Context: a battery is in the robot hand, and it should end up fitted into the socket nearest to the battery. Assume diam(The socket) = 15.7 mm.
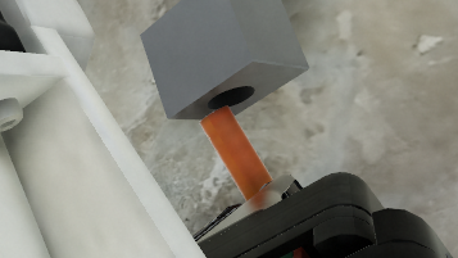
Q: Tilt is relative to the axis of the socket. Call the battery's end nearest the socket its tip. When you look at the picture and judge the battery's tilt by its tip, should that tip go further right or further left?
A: The tip should go further right.
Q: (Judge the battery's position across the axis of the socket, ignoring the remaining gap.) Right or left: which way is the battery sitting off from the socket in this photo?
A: left
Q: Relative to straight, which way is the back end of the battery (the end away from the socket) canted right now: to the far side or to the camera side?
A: Far side
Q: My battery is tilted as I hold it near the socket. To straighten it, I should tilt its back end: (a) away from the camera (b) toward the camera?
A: b
